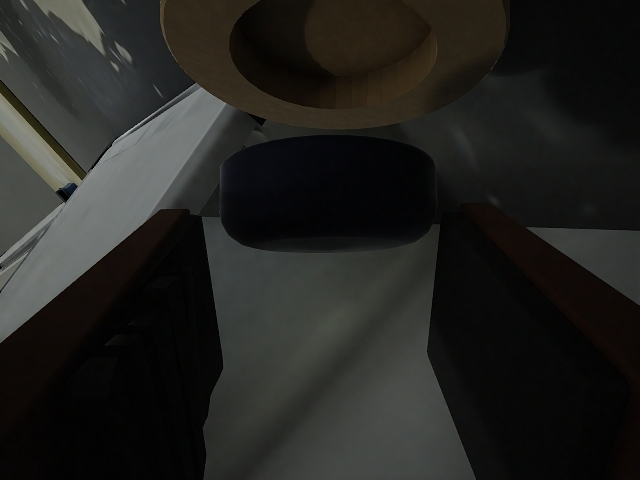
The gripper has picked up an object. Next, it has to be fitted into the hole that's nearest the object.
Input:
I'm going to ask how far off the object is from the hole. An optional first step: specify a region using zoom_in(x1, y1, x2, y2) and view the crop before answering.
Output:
zoom_in(140, 0, 510, 370)
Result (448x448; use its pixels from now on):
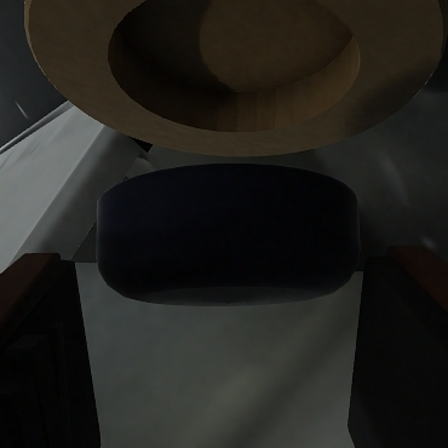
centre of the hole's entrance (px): [232, 74]
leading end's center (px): [226, 206]
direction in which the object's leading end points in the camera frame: [-0.02, -0.99, 0.12]
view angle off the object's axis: 74°
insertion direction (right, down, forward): [0.04, -0.98, 0.17]
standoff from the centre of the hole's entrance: 20.6 mm
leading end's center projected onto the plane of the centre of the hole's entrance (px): [232, 66]
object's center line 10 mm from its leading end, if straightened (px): [223, 279]
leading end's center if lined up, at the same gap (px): [227, 211]
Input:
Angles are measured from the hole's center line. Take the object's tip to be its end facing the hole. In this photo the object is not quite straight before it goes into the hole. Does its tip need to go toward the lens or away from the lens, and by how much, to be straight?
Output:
Away from the lens, 3°
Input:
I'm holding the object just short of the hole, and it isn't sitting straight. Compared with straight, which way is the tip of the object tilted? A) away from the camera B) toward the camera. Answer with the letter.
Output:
B
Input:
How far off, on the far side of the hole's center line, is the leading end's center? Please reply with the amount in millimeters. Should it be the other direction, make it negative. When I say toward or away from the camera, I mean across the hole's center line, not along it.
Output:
-1.9
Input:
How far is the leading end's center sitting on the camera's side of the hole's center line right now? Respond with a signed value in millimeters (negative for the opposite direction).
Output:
1.9
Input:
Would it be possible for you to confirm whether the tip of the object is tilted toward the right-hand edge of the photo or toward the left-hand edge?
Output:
It is tilted toward the left-hand edge.
